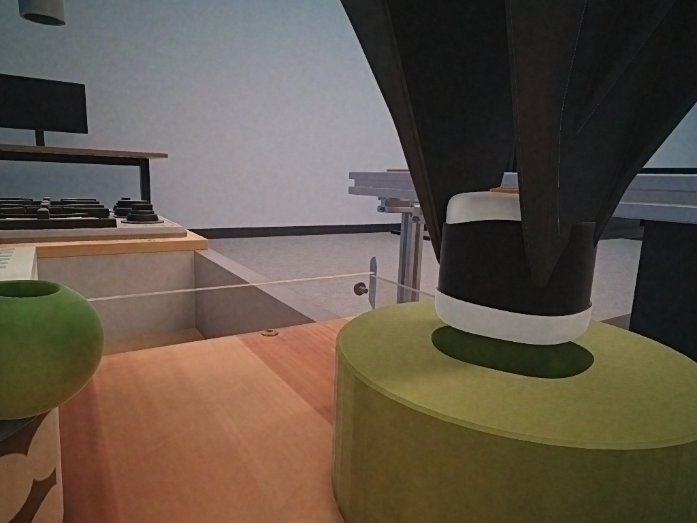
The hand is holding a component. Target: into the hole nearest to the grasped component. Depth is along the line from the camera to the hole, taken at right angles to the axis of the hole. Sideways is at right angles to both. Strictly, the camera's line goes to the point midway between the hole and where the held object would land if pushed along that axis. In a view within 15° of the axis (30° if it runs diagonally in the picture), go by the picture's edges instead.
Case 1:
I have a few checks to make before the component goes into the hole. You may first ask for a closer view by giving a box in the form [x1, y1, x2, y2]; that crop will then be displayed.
[360, 150, 630, 420]
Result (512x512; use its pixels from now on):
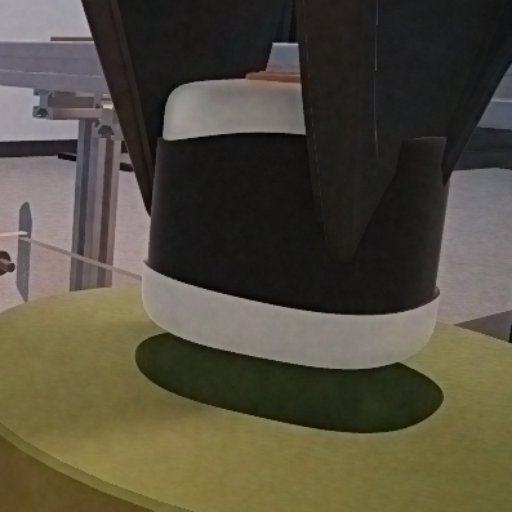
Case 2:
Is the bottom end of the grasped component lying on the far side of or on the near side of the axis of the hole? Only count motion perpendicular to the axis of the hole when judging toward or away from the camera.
far side
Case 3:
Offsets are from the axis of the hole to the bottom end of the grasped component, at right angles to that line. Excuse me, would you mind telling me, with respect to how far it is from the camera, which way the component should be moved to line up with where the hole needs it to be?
Nearer the camera
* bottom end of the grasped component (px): [278, 326]
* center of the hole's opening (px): [281, 370]
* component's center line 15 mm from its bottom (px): [290, 212]
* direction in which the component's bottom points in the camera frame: [-0.04, 0.98, 0.18]
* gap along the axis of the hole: 5 mm
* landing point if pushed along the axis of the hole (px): [275, 360]
